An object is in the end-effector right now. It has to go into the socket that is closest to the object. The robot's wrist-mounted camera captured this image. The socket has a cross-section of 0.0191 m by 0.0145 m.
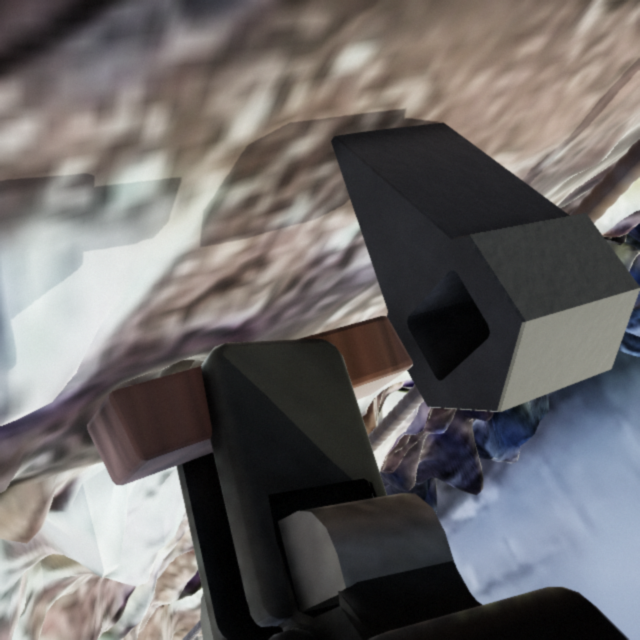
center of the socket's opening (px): (445, 326)
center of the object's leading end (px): (381, 355)
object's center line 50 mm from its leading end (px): (125, 442)
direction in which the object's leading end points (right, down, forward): [0.75, -0.21, 0.62]
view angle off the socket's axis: 47°
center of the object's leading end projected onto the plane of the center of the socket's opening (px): (447, 336)
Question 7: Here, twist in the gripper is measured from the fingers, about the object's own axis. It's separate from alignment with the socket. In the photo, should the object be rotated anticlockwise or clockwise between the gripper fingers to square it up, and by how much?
It should be rotated 5° anticlockwise between the fingers.
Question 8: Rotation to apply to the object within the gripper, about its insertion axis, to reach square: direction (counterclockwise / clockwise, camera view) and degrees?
counterclockwise, 5°
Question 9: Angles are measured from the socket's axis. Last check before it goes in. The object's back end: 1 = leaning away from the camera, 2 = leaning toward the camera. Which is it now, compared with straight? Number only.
2
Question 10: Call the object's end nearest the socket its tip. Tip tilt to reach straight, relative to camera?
4° toward the camera.
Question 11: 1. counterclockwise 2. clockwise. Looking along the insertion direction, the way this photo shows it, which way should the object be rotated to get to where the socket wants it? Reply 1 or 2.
1
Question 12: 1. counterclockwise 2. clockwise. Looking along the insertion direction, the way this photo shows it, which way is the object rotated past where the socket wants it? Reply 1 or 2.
2
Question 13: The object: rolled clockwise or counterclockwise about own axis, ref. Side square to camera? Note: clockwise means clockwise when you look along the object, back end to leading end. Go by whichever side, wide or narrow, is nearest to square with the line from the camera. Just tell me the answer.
counterclockwise
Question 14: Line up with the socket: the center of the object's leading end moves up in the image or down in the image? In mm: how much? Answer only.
up, 1.8 mm
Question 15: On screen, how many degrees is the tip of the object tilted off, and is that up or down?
2°, up
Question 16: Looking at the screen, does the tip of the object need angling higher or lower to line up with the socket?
Lower
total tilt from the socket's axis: 5°
